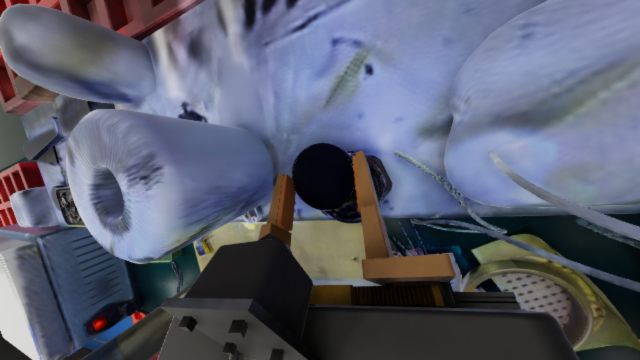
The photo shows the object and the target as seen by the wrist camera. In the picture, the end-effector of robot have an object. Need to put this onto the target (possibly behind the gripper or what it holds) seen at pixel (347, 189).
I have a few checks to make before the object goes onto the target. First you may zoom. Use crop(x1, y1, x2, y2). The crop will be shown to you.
crop(210, 80, 410, 280)
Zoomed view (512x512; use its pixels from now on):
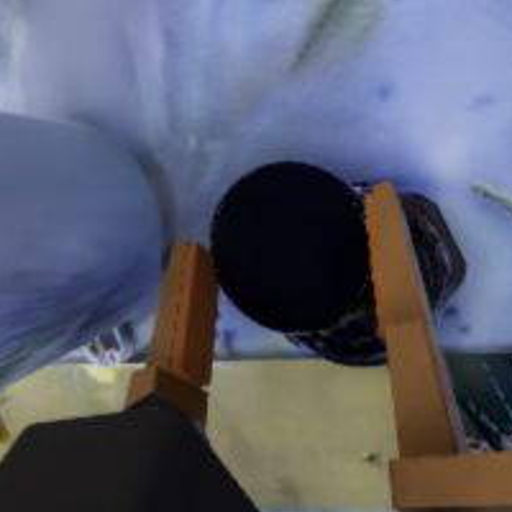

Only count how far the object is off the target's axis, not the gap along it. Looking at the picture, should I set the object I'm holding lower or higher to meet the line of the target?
lower

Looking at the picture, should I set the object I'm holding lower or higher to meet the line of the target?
lower

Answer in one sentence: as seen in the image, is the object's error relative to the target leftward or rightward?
Its error is leftward.

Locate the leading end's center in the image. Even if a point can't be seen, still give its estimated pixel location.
(290, 249)

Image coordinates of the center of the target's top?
(352, 279)

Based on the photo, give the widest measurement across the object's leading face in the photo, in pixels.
174 px

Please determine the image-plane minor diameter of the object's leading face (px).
162 px

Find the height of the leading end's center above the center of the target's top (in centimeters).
0.81 cm

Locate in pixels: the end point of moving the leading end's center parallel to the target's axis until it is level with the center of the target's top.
(300, 244)
